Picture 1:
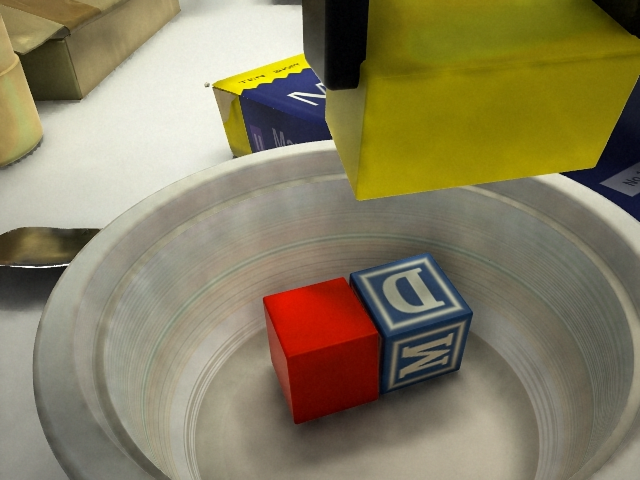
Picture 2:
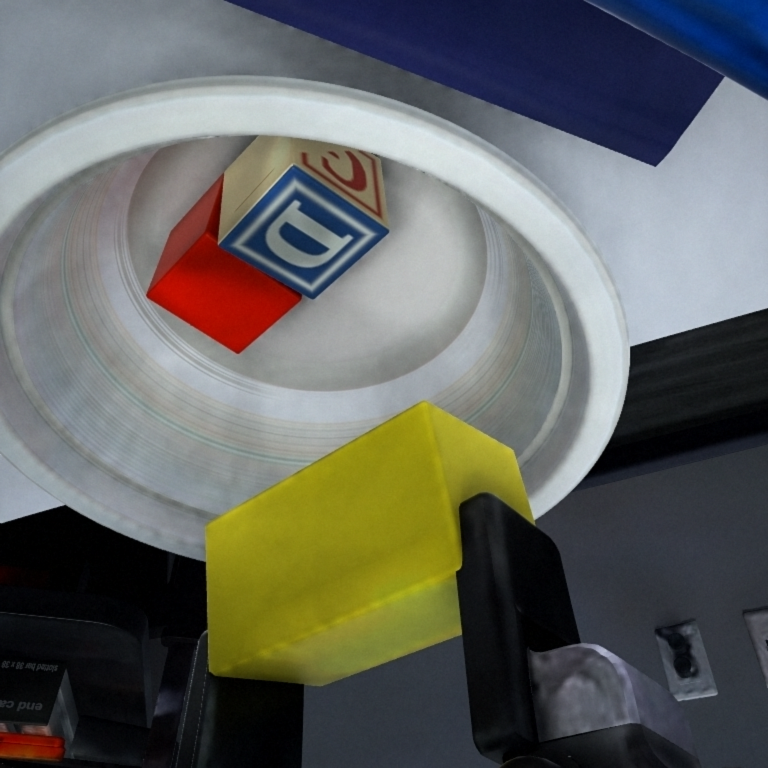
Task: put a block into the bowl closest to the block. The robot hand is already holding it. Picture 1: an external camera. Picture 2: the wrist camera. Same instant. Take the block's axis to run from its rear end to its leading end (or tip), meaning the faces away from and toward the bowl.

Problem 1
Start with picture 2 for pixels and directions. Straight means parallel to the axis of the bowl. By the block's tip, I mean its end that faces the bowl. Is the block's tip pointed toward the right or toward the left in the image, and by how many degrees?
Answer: Toward the left, 11°
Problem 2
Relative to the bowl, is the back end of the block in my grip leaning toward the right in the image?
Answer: Yes
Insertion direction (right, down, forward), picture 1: [0.05, 0.82, 0.56]
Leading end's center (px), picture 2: (356, 486)
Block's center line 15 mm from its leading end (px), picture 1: (469, 86)
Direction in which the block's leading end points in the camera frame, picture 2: [-0.16, -0.82, 0.55]
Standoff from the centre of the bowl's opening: 31.8 mm
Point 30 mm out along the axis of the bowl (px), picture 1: (355, 164)
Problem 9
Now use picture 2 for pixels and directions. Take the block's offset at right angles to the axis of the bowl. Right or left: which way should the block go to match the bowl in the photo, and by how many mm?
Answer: Left, 16.3 mm
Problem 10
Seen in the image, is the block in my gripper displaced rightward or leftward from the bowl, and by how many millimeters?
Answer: Rightward, 16.3 mm
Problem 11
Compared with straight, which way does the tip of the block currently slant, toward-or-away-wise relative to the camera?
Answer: Toward the camera
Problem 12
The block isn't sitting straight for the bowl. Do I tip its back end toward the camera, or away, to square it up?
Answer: Toward
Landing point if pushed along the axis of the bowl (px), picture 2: (362, 368)
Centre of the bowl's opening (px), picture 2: (286, 410)
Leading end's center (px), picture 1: (455, 143)
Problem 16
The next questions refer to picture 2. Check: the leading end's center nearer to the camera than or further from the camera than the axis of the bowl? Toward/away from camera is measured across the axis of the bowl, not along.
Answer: Nearer
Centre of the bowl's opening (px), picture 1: (358, 270)
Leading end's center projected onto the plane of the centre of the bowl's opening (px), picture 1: (446, 256)
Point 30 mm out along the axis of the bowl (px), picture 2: (270, 518)
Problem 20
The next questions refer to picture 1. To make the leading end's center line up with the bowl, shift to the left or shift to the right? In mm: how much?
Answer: 22.2 mm left
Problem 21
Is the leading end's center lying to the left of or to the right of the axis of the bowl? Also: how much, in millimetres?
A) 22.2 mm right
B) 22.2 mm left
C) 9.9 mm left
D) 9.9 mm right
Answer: A
